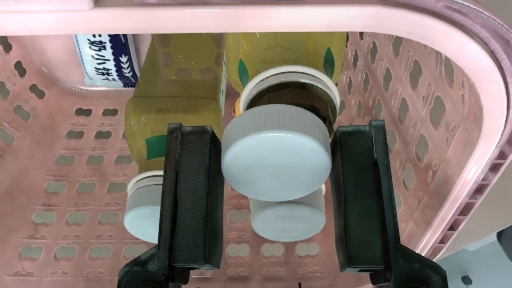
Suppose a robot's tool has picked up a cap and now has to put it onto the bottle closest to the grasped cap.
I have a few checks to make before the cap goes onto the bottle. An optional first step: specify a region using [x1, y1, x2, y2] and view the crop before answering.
[150, 0, 380, 230]
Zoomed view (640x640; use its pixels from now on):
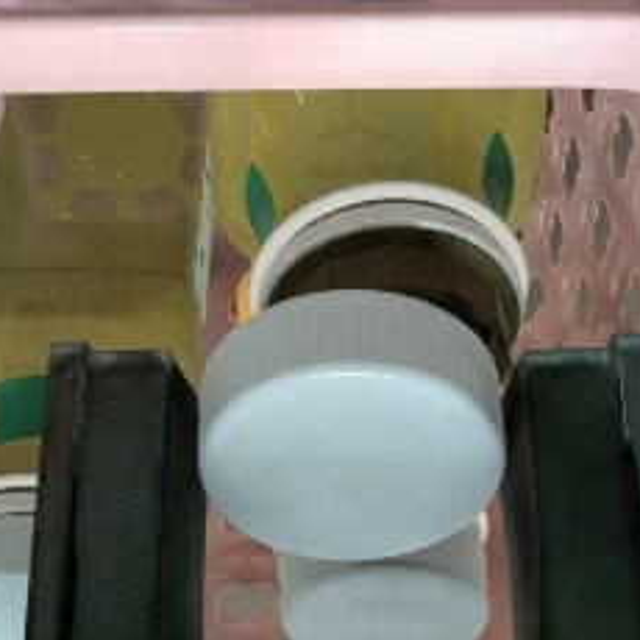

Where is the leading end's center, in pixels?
[348, 400]

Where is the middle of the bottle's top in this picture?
[394, 372]

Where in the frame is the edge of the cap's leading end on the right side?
[499, 390]

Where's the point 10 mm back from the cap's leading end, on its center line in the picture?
[350, 459]

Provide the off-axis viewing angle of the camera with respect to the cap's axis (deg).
47

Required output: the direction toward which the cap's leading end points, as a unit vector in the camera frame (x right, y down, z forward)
[0.01, -0.73, 0.68]

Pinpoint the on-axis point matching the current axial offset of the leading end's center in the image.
[399, 432]

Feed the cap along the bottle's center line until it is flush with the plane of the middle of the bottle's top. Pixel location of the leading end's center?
[346, 340]

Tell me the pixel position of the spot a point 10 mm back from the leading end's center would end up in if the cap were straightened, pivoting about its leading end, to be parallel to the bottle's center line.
[351, 459]

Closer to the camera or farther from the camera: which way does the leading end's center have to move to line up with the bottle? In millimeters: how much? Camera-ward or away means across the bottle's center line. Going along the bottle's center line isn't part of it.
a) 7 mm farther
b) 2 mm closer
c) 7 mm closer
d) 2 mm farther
a

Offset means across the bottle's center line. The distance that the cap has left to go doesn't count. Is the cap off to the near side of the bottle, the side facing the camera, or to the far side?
near

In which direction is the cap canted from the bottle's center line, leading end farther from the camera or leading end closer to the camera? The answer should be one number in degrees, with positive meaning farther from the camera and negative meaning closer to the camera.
1

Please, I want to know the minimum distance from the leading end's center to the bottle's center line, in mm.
10
